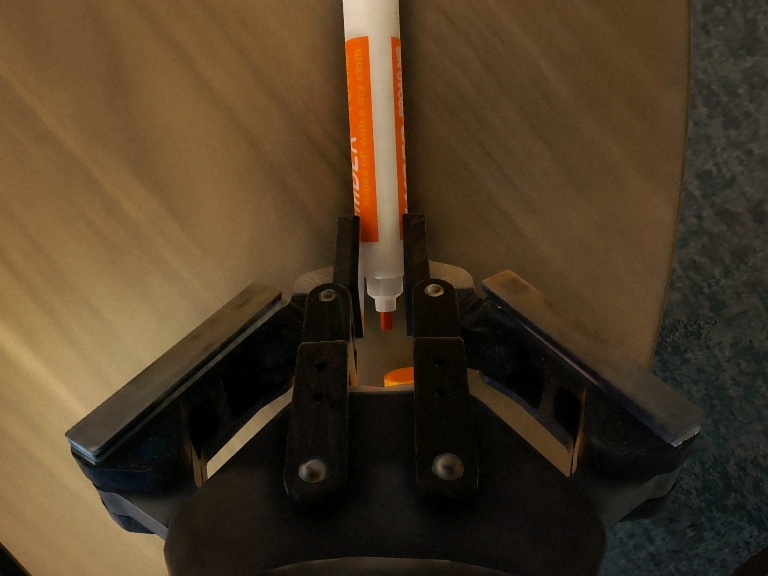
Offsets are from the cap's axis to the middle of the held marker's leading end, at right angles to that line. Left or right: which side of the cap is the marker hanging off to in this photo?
left

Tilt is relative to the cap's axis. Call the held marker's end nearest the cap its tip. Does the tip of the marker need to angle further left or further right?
Further right

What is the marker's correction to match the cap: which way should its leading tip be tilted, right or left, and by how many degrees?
Right, 5 degrees

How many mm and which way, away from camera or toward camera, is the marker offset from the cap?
2.0 mm toward the camera.

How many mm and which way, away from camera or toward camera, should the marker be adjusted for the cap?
2.0 mm away from the camera.
